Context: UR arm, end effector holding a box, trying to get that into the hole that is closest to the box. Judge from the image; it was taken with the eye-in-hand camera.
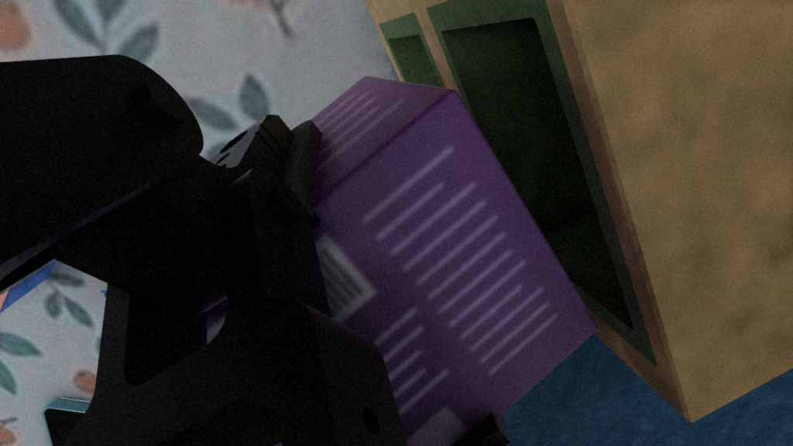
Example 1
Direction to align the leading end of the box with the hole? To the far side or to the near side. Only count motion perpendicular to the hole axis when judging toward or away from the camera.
Near side
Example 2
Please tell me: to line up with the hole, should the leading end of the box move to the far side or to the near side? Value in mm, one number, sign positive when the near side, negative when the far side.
4.2
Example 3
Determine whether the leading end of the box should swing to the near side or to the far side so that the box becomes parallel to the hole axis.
Near side
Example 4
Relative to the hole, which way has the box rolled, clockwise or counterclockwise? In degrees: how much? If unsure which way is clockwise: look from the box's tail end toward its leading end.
4° clockwise
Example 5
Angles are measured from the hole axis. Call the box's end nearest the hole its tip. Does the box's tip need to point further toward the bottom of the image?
Yes
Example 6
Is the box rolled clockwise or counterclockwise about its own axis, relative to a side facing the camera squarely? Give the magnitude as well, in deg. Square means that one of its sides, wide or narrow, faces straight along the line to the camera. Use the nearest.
30° clockwise
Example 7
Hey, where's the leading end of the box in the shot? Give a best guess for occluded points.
(476, 192)
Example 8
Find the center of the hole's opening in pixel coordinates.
(527, 165)
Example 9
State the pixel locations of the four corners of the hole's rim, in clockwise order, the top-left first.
(440, 31), (534, 16), (634, 332), (524, 242)
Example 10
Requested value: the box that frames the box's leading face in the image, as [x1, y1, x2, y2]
[366, 73, 601, 329]
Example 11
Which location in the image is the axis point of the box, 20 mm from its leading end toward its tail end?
(408, 249)
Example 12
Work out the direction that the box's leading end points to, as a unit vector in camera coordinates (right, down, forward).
[0.77, -0.64, 0.07]
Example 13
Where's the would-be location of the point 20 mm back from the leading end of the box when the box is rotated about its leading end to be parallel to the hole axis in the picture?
(397, 233)
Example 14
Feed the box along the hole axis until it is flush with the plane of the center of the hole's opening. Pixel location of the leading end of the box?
(522, 168)
